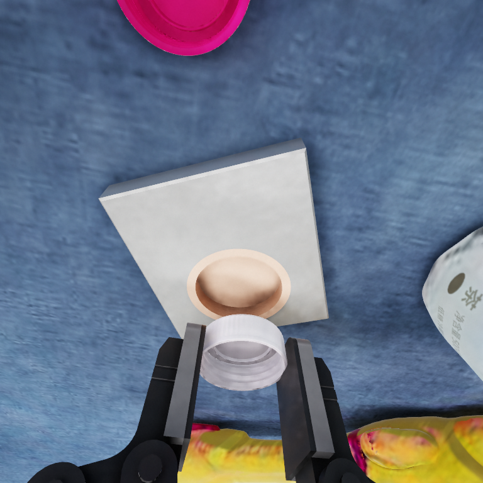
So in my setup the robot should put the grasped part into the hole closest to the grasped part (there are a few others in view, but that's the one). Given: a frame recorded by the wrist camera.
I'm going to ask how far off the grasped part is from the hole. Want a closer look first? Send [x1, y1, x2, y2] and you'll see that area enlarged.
[130, 210, 340, 420]
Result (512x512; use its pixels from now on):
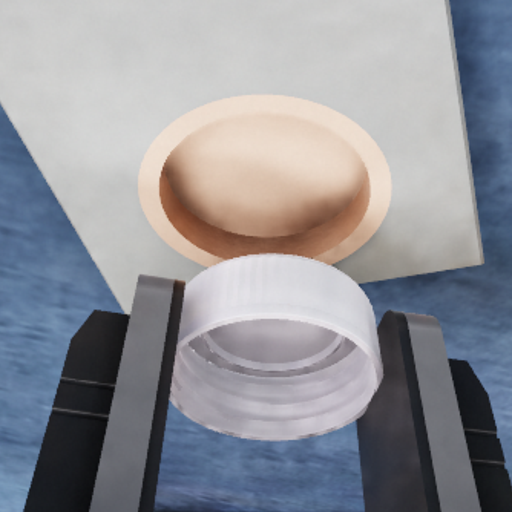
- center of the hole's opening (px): (264, 195)
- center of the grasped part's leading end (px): (273, 317)
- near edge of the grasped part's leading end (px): (274, 249)
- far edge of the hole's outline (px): (264, 265)
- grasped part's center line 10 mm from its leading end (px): (272, 374)
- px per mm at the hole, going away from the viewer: 4.2
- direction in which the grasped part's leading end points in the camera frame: [0.01, -0.59, 0.81]
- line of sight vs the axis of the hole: 45°
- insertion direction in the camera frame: [0.01, -0.58, 0.81]
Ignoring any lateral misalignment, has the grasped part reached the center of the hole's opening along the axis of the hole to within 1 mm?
no
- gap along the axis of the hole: 0.0181 m
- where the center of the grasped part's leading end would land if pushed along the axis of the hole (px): (273, 231)
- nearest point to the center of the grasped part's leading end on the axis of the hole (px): (262, 280)
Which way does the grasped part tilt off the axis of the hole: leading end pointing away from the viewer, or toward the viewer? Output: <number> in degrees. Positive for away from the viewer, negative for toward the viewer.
0
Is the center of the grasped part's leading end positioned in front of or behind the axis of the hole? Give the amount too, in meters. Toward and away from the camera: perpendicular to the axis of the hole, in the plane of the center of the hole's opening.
0.0090 m behind
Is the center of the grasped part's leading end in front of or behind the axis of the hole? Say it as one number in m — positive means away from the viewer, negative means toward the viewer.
+0.0090
